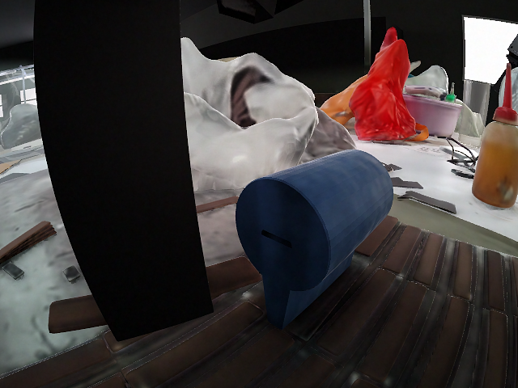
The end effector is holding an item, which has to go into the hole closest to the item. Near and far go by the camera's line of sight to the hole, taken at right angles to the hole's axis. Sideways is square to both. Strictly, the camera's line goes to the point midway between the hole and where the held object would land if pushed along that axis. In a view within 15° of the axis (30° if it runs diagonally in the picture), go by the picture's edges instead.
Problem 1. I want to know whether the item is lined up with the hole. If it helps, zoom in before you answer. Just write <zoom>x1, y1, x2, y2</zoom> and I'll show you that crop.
<zoom>190, 170, 330, 310</zoom>
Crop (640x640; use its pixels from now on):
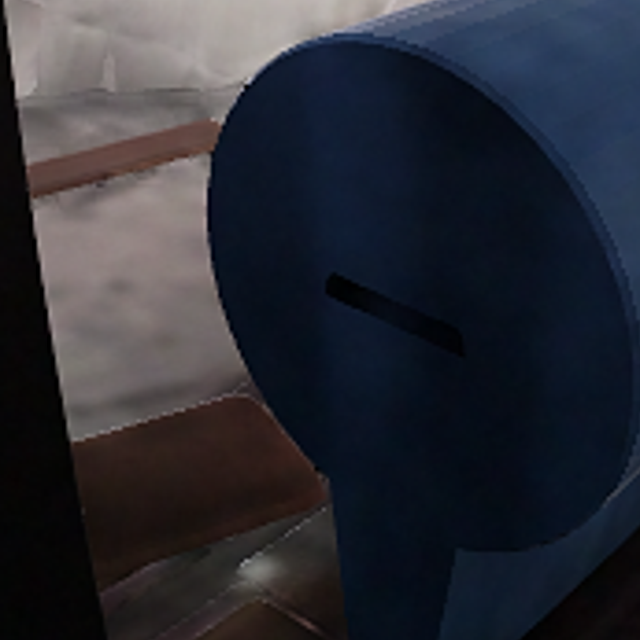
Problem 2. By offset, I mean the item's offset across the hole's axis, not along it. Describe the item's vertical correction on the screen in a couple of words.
Move it up
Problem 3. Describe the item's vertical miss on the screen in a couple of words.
Too far down
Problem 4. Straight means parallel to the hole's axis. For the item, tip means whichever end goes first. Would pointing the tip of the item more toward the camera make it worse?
Yes
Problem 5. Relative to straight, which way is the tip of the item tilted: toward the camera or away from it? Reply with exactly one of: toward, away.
toward
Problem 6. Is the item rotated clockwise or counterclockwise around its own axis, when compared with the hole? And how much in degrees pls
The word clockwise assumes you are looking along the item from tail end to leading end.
clockwise, 5°
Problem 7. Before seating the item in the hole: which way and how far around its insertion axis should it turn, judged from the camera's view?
counterclockwise 5°
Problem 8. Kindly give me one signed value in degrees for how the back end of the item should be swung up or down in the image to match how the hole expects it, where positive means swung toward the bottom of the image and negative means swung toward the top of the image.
+12°
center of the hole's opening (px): (392, 312)
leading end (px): (292, 438)
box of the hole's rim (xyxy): [325, 273, 464, 354]
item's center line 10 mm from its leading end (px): (157, 480)
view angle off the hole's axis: 49°
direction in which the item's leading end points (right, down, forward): [0.87, -0.17, 0.46]
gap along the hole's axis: 12.3 mm
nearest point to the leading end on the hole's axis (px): (272, 380)
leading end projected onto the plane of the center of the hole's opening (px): (408, 366)
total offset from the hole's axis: 4.4 mm
